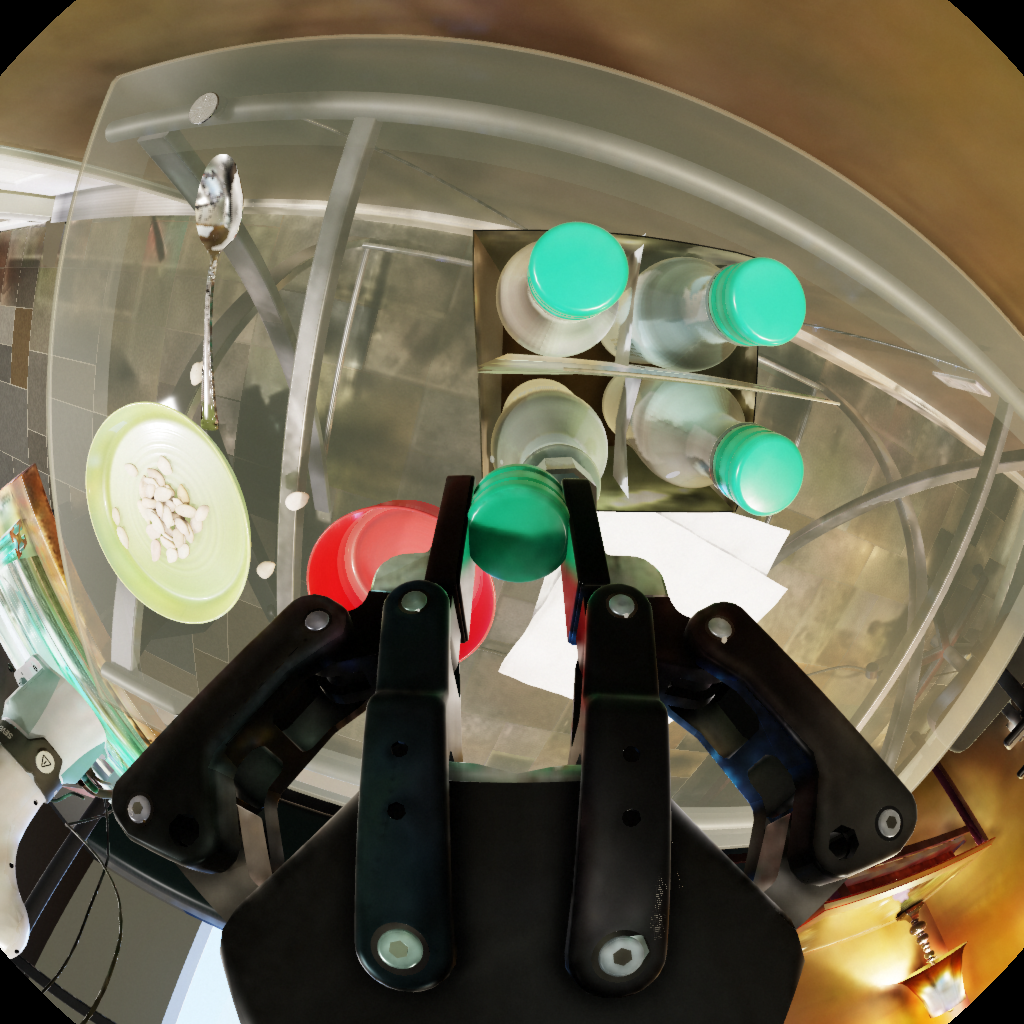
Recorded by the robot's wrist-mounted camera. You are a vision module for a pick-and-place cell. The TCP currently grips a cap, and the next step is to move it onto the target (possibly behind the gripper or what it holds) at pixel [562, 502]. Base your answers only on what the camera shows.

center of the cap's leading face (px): (519, 509)
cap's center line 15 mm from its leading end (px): (518, 535)
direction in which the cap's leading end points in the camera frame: [0.03, -0.40, 0.91]
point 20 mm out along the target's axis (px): (569, 530)
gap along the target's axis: 7.0 mm
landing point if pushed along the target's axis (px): (519, 501)
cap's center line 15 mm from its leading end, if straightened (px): (519, 532)
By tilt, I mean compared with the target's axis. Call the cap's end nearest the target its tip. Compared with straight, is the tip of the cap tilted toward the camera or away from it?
The tip is tilted 3° toward the camera.
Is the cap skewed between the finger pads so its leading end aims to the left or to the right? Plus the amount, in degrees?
right, 1°
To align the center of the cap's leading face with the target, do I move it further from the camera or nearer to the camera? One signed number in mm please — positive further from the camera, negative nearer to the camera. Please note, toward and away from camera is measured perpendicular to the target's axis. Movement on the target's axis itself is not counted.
2.0
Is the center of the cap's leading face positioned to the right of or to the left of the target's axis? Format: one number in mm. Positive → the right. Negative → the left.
-11.6
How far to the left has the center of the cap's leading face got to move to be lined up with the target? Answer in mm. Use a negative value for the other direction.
-11.6
